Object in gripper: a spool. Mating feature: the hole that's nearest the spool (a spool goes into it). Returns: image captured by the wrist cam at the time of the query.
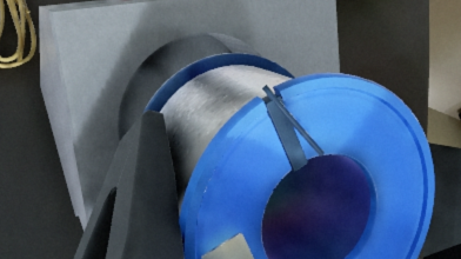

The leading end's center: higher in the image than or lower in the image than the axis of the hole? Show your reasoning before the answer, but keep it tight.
Leading end at (230, 150), hole at (206, 120)
Gap along the axis ≈ 24.0 mm
Pushed straight in, it lands at (197, 128)
Its miss has a component of 6.8 px down in the image
Scale that way ≈ 3.45 px/mm
Offset = 6.8 / 3.45 = 2.0 mm
Final answer: Lower
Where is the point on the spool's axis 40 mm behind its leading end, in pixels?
(318, 216)
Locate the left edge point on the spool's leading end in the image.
(130, 163)
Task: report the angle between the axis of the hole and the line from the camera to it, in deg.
24°
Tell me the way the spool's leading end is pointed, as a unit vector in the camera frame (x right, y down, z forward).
[-0.42, -0.18, 0.89]
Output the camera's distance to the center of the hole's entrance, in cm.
14.6 cm
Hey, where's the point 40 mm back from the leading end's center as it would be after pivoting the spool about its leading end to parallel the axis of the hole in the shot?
(320, 213)
